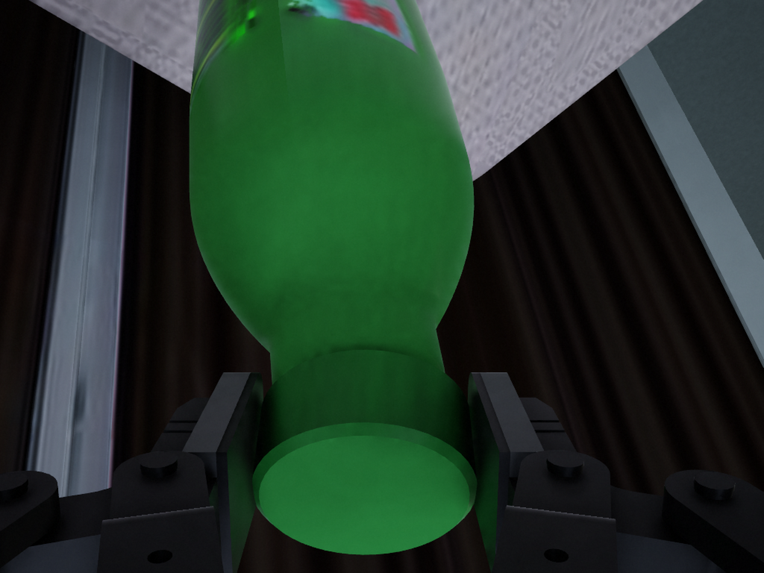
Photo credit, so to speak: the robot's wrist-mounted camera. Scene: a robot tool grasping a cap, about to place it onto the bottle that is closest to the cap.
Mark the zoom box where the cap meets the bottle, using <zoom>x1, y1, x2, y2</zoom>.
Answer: <zoom>200, 230, 500, 530</zoom>
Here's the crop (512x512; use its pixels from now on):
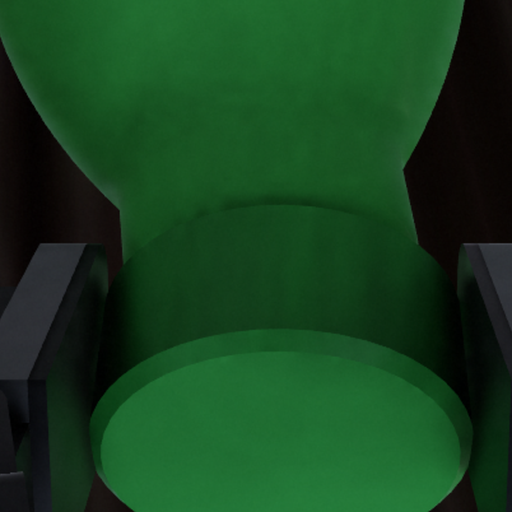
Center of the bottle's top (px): (275, 286)
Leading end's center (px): (282, 326)
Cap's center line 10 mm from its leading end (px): (281, 401)
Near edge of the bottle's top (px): (264, 207)
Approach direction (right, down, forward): [-0.14, -0.78, 0.61]
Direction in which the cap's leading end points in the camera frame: [0.00, -0.68, 0.74]
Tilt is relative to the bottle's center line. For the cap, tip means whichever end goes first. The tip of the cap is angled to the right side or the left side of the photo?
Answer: It is angled to the right side.
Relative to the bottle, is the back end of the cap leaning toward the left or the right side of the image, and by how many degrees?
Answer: Toward the left side, 7 degrees
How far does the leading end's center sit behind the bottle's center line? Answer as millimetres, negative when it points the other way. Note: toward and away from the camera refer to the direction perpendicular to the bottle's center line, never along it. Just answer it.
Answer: 0.3
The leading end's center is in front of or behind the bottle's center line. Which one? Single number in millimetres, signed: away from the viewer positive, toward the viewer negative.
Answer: 0.3
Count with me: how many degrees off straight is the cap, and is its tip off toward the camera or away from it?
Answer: 10 degrees, away from the camera.
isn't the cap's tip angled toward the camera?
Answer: no
